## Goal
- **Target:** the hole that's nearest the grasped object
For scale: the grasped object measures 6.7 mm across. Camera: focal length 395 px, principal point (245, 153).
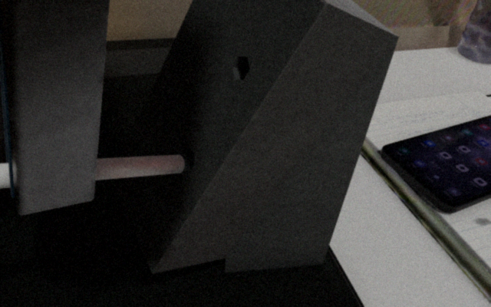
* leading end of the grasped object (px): (180, 163)
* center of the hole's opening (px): (187, 159)
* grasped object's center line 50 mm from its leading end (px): (28, 173)
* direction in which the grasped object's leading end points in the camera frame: [0.75, -0.04, 0.66]
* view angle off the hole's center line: 55°
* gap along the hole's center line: 2.3 mm
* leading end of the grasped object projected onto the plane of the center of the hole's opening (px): (185, 163)

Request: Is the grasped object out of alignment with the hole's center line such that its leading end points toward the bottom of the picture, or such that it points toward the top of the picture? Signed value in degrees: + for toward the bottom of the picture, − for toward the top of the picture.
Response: -3

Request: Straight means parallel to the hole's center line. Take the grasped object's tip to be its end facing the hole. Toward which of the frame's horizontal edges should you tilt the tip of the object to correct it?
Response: Toward the bottom edge

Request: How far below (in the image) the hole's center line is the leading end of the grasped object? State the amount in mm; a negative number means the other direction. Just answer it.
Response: +1.6

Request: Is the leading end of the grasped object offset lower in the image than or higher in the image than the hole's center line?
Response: lower

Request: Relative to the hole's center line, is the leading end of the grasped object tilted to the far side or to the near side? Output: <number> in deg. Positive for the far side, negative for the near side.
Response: -2

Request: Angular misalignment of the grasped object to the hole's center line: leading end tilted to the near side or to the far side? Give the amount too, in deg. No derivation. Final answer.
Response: near side, 2°

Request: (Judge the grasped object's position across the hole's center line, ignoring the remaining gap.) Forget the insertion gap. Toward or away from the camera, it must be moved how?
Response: Toward the camera

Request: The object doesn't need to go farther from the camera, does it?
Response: No, it doesn't.
